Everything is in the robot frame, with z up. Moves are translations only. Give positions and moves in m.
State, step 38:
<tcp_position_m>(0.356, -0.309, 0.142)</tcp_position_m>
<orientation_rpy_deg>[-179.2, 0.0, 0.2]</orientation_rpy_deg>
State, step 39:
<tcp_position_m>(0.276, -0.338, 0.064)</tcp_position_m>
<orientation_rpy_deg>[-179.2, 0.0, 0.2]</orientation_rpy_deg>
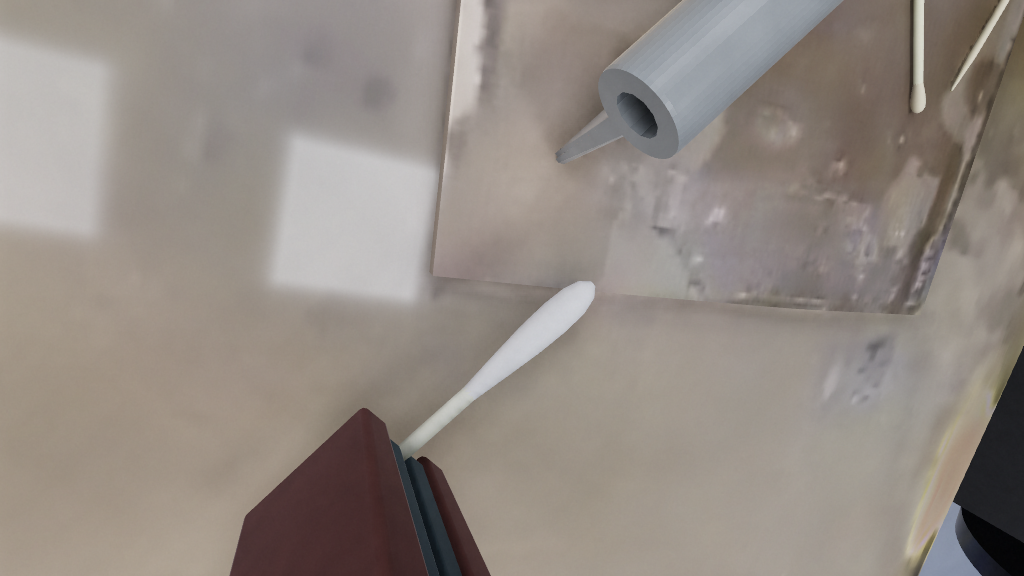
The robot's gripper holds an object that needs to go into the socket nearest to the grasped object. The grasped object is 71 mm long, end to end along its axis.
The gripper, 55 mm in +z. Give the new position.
(0.276, -0.338, 0.119)

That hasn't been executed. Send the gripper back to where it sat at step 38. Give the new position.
(0.356, -0.309, 0.142)
